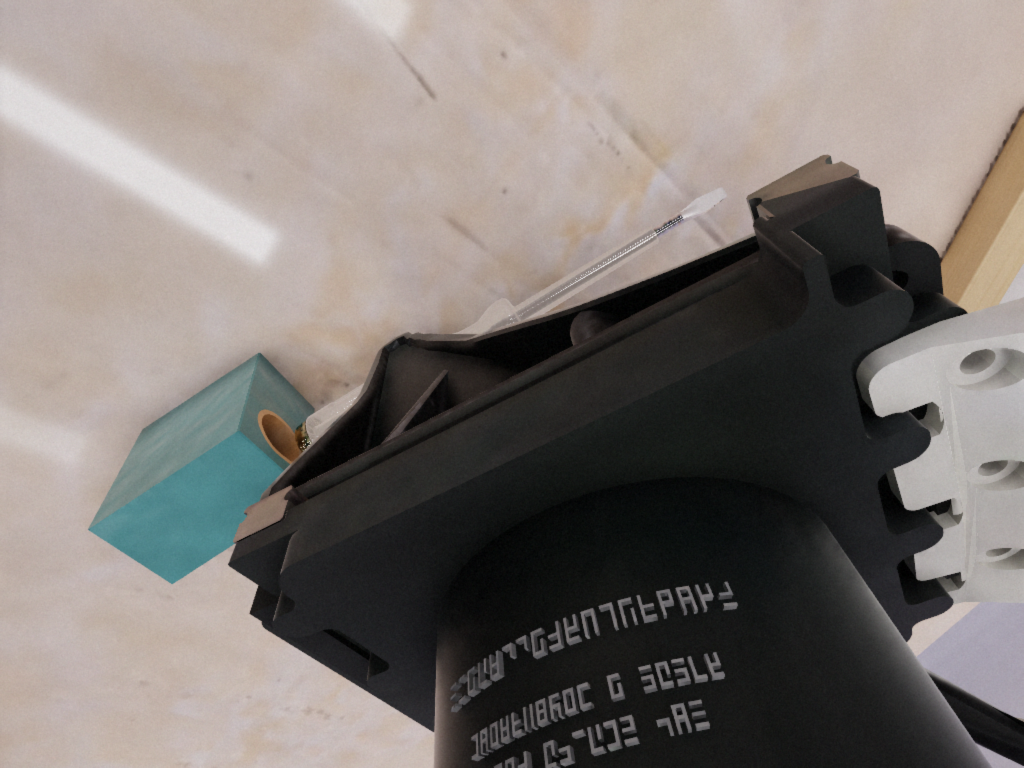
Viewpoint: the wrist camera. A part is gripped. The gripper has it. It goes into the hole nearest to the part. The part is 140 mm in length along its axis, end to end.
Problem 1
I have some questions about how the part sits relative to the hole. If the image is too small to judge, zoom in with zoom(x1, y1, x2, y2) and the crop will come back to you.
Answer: zoom(260, 410, 370, 520)
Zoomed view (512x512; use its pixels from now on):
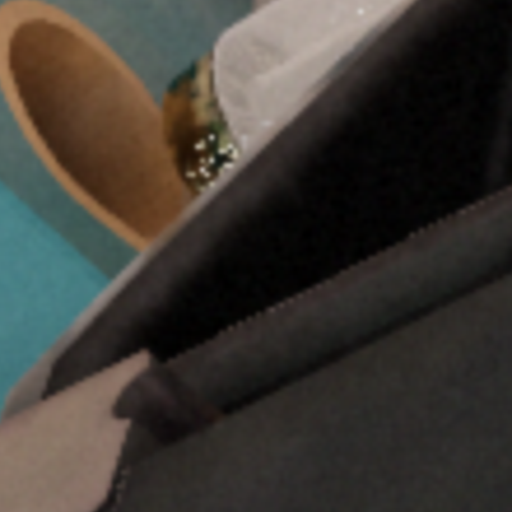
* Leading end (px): x=214, y=168
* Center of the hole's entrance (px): x=101, y=130
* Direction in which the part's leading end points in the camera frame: [-0.85, 0.50, 0.13]
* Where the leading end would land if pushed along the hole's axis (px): x=183, y=188
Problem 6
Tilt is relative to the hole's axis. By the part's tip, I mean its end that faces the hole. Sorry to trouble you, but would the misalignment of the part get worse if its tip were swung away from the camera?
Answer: Yes
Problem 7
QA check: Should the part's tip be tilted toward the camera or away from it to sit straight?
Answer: The tip should be tilted 6° toward the camera.
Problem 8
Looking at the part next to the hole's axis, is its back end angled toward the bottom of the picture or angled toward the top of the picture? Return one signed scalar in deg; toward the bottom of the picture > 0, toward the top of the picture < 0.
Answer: +2
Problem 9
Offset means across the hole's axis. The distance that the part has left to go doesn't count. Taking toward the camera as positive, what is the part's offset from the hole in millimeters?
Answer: -5 mm
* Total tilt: 6 degrees
